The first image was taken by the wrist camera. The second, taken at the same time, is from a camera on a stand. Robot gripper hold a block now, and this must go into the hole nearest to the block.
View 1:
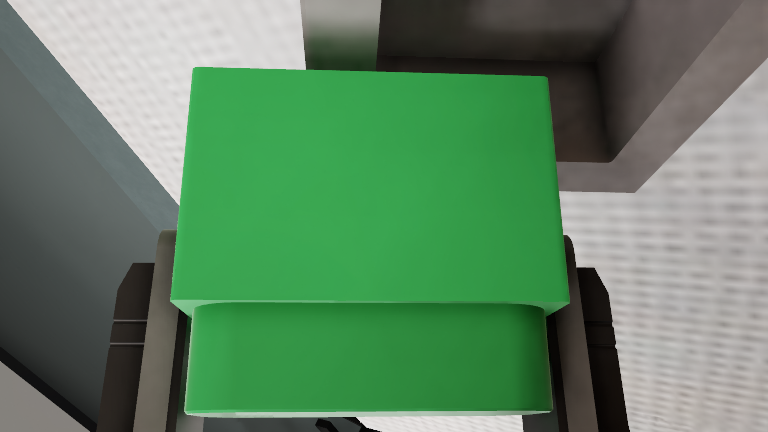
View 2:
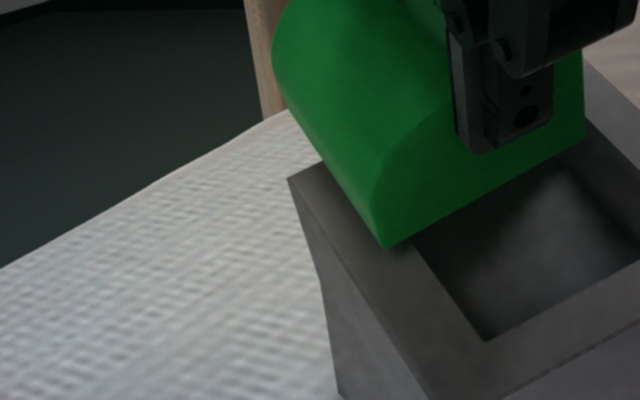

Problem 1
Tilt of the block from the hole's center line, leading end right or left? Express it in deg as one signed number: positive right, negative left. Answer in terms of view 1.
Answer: 0

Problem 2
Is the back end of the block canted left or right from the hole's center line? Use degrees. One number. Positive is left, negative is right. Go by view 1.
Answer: 0

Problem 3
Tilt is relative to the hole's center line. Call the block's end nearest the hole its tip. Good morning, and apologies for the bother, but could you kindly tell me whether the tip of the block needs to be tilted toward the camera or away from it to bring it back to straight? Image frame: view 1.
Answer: Away

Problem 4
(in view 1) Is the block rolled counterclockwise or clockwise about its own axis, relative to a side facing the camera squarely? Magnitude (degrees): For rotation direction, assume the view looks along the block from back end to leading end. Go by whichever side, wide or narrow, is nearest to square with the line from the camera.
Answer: 2° clockwise

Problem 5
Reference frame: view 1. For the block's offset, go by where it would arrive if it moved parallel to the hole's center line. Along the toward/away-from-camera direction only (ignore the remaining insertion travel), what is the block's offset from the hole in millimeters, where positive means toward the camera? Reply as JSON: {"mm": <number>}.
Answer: {"mm": -3.7}

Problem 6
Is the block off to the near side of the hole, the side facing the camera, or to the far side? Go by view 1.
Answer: far

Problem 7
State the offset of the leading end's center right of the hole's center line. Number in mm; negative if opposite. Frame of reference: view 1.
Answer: -33.8
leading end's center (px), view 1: x=366, y=146
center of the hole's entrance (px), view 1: x=521, y=91
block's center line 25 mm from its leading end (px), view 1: x=366, y=257
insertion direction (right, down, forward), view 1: [0.00, -0.92, 0.39]
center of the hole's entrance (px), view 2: x=522, y=202
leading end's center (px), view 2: x=428, y=120
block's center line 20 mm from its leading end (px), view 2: x=416, y=72
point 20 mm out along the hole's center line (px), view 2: x=520, y=153
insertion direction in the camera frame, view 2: [0.18, 0.62, 0.77]
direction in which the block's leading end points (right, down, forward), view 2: [0.24, 0.58, 0.78]
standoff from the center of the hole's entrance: 9.2 mm
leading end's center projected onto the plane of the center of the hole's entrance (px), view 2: x=431, y=142
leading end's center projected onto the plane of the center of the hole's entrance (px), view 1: x=366, y=110
